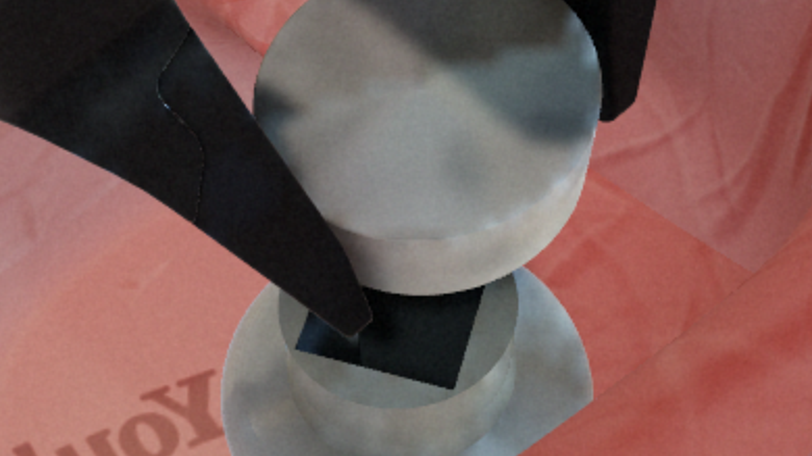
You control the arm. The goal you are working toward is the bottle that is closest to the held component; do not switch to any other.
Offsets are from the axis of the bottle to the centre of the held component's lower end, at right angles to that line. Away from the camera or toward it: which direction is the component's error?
Away from the camera.
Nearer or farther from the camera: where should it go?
nearer
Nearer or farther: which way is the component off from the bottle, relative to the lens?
Farther
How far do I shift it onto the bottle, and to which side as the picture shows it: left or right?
4 mm to the left
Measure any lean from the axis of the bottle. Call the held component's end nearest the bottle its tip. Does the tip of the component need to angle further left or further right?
Further left
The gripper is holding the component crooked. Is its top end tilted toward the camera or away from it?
toward
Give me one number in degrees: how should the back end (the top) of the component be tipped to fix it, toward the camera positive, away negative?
-6°
